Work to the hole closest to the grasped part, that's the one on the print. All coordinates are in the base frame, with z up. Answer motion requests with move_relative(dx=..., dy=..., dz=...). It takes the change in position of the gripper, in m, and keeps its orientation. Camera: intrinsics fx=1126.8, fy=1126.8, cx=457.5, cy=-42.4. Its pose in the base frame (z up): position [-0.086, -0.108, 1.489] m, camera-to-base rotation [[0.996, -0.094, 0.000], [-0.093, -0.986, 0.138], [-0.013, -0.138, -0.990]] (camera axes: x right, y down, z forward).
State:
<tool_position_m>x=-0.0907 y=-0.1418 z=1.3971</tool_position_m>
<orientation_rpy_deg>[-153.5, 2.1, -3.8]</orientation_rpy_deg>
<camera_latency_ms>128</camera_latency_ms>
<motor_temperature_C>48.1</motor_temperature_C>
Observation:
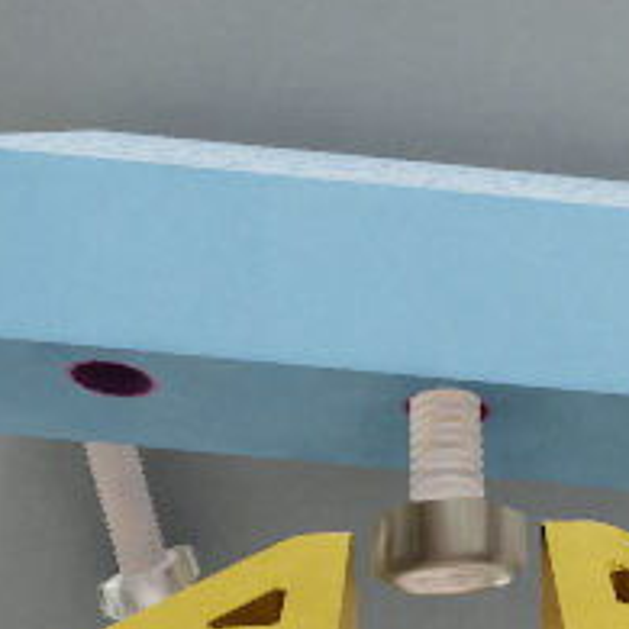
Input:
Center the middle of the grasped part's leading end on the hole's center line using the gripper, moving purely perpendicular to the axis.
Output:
move_relative(dx=0.0000, dy=-0.0014, dz=-0.0020)

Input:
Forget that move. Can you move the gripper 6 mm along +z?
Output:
move_relative(dx=0.0000, dy=0.0000, dz=0.0060)
